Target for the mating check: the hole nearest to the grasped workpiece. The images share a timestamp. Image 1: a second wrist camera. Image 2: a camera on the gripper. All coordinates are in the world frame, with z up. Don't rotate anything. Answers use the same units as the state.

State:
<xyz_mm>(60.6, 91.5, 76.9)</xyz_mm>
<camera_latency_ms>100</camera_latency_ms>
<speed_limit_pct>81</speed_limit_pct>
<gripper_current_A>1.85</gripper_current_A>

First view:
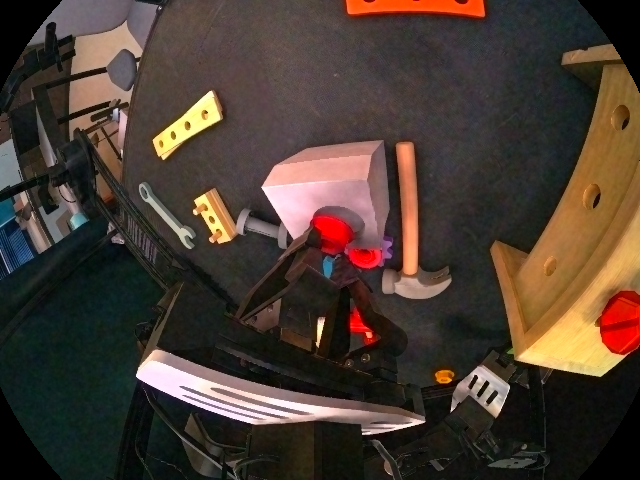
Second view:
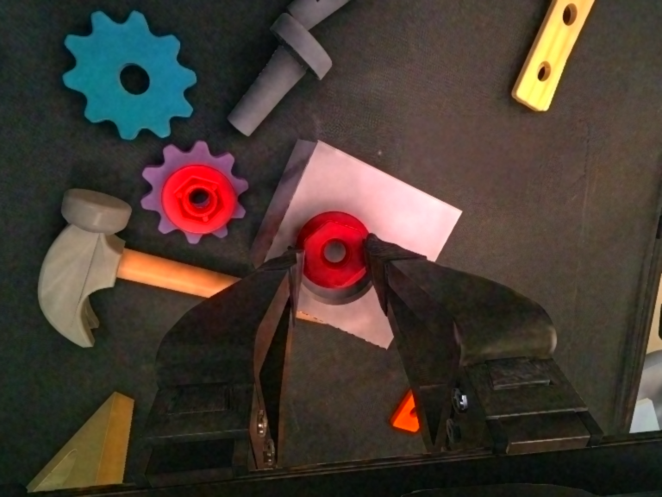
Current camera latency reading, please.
100 ms
